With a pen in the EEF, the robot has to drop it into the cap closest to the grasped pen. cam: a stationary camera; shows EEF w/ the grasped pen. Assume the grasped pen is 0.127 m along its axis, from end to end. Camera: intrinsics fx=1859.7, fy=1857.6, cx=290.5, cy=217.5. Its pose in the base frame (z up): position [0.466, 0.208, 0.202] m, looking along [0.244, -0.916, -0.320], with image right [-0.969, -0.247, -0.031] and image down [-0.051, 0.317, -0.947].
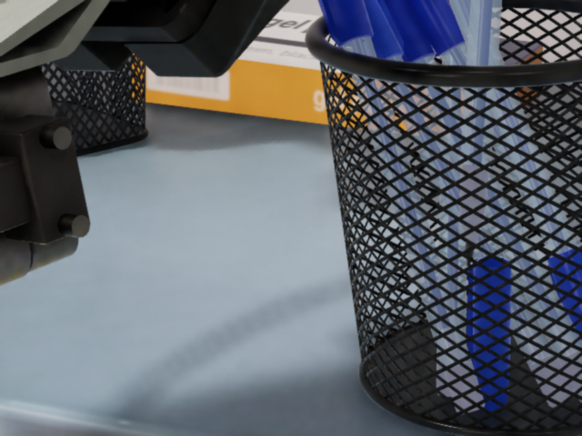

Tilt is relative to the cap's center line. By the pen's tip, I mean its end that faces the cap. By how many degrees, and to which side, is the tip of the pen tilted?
4° to the left
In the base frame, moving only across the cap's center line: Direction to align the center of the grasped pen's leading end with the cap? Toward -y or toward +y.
-y
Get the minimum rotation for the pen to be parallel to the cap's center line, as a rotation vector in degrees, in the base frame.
[-16, 1, 0]
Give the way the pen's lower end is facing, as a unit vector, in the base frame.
[0.02, 0.28, -0.96]
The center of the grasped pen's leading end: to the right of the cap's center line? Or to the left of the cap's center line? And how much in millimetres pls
left, 5.8 mm
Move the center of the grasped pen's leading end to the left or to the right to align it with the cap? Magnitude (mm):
right, 5.8 mm
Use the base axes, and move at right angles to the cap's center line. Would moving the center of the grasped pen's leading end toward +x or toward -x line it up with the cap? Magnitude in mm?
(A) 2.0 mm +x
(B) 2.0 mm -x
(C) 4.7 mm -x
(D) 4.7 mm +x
C
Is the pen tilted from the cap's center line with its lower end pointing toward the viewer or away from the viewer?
toward
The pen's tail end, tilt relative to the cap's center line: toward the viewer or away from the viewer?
away
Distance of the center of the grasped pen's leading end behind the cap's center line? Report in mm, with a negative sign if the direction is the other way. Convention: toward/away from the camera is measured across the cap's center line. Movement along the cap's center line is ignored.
-7.3
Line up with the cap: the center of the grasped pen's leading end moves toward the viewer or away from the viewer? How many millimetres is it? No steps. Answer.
away, 7.3 mm
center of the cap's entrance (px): (492, 262)
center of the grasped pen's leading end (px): (468, 266)
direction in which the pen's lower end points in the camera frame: [-0.06, 1.00, 0.05]
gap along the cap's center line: 1.7 mm
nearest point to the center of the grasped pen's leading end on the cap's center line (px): (492, 255)
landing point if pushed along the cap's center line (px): (468, 272)
